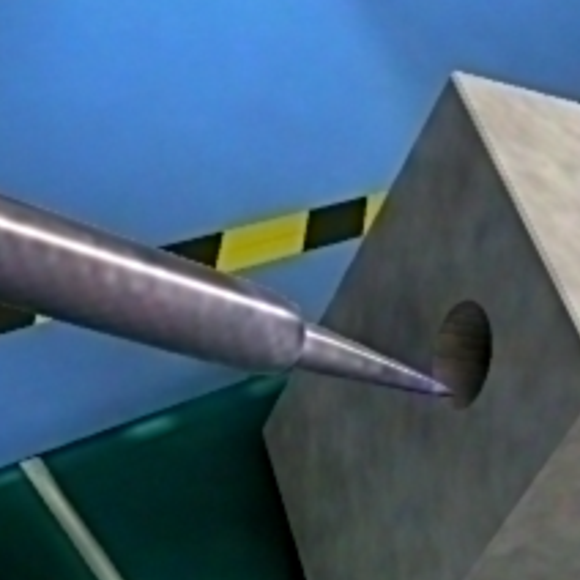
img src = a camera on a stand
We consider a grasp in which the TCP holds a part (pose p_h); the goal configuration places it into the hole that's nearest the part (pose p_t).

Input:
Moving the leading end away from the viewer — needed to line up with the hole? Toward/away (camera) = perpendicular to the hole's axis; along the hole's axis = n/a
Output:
yes
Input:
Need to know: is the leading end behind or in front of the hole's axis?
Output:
in front
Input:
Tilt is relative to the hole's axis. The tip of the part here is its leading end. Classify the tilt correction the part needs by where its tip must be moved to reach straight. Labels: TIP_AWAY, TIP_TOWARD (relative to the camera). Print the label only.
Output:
TIP_TOWARD
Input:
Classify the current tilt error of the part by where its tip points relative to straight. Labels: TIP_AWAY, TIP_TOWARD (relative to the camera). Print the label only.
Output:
TIP_AWAY
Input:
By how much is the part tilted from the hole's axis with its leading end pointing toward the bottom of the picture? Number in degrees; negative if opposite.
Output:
+8
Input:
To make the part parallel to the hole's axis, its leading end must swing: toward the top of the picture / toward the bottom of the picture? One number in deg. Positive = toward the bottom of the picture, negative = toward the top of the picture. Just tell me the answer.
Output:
-8
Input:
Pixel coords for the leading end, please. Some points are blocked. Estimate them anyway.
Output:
(452, 393)
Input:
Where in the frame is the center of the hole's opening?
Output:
(461, 355)
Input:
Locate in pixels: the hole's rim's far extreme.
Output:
(433, 352)
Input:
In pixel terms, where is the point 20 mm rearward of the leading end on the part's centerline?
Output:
(297, 344)
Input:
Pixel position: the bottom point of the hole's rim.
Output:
(453, 411)
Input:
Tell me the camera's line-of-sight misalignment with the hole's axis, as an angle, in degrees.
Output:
59
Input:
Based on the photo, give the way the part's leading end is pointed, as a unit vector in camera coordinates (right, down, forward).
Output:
[0.72, 0.20, 0.66]
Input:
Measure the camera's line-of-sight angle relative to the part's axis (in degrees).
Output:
50
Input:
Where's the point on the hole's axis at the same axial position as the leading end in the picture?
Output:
(445, 353)
